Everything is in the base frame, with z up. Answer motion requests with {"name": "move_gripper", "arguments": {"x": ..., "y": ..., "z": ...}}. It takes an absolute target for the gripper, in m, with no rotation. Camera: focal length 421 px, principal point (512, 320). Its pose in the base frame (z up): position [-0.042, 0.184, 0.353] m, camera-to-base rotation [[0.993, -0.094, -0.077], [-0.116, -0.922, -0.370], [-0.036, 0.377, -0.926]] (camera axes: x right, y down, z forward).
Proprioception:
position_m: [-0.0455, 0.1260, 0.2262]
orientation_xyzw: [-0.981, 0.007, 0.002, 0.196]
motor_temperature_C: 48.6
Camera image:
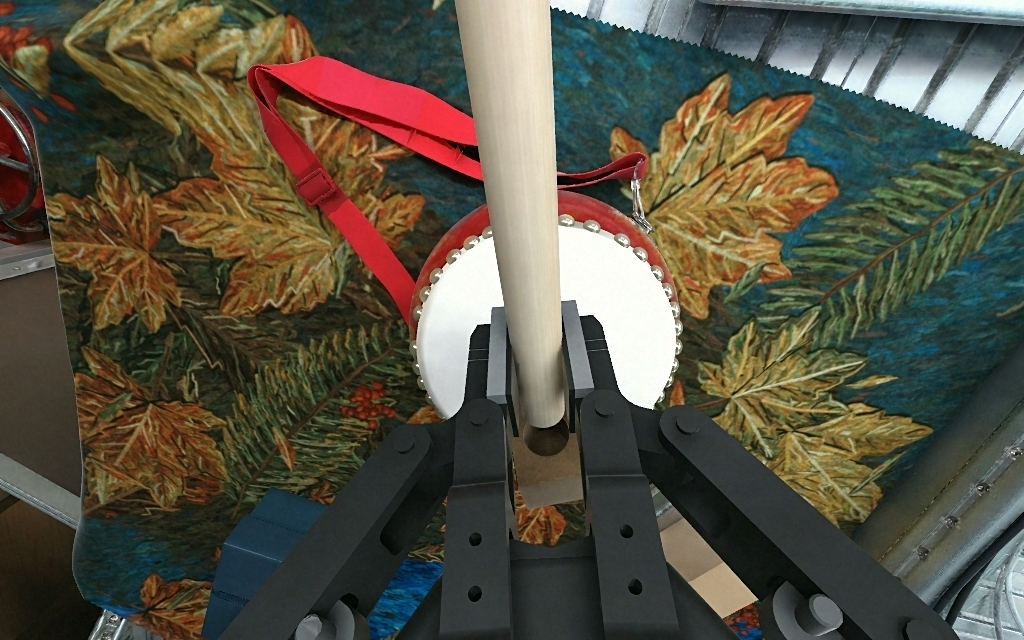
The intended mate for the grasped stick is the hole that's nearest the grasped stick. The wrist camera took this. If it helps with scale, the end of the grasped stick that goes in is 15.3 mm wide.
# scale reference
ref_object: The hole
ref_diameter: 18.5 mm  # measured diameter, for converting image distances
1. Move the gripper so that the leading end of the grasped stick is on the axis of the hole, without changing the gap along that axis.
{"name": "move_gripper", "arguments": {"x": -0.0457, "y": 0.1265, "z": 0.2255}}
